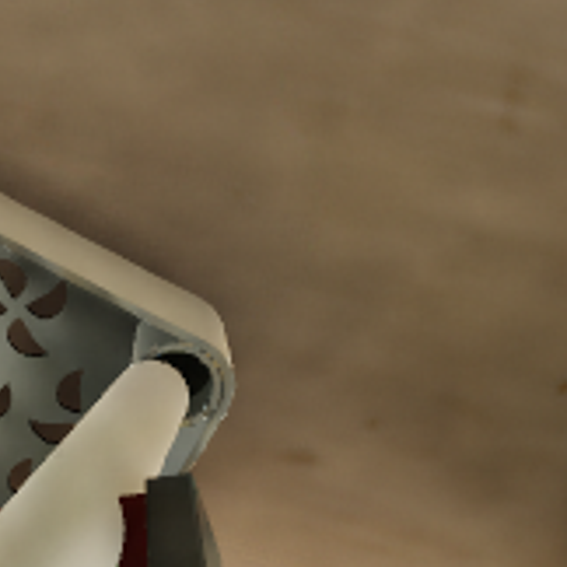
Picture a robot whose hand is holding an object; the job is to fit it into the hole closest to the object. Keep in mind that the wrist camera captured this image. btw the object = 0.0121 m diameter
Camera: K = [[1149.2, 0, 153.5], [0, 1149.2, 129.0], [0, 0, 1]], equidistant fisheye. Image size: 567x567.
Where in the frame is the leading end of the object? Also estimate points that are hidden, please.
(151, 396)
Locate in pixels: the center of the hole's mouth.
(175, 386)
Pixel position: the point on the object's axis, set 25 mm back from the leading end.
(131, 427)
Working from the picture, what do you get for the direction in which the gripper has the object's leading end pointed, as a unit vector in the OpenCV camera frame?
[0.11, 0.05, 0.99]
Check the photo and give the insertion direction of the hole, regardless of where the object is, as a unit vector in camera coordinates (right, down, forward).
[0.03, -0.15, 0.99]
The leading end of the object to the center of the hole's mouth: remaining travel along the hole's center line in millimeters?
9.6 mm
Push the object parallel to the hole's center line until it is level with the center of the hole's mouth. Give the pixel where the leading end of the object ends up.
(153, 376)
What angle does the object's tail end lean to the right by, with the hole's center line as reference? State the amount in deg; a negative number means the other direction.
-5
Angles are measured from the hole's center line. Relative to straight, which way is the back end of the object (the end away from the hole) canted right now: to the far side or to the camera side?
Camera side
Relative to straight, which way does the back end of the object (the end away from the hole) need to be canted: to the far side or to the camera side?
Far side
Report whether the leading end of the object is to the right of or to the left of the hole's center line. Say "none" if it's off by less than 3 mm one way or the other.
left
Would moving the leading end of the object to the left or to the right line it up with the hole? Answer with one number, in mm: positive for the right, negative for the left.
3.9
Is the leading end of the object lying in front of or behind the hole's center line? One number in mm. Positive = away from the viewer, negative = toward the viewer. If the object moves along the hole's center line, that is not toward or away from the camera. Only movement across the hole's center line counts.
-1.7
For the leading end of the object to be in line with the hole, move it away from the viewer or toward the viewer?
away
